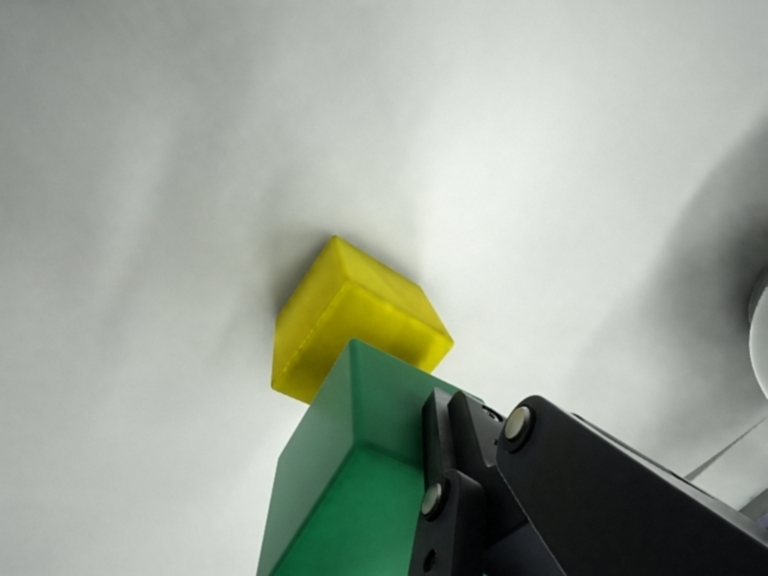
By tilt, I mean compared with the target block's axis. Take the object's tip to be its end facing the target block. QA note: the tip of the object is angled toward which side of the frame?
Right
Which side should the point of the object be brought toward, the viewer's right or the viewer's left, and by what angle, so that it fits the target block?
The viewer's left, 3.6°
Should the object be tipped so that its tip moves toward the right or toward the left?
Its tip should move toward the left.
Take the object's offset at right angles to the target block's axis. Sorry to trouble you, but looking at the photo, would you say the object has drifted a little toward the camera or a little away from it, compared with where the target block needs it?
away
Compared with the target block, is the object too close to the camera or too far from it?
Too far
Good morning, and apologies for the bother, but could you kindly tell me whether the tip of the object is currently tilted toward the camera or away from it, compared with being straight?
Away
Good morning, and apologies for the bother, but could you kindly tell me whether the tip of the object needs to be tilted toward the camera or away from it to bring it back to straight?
Toward
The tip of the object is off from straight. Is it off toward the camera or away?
away
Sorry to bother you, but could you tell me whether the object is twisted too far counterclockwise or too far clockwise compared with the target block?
Counterclockwise
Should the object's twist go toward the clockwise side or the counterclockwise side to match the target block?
clockwise
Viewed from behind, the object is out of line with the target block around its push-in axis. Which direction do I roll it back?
Clockwise
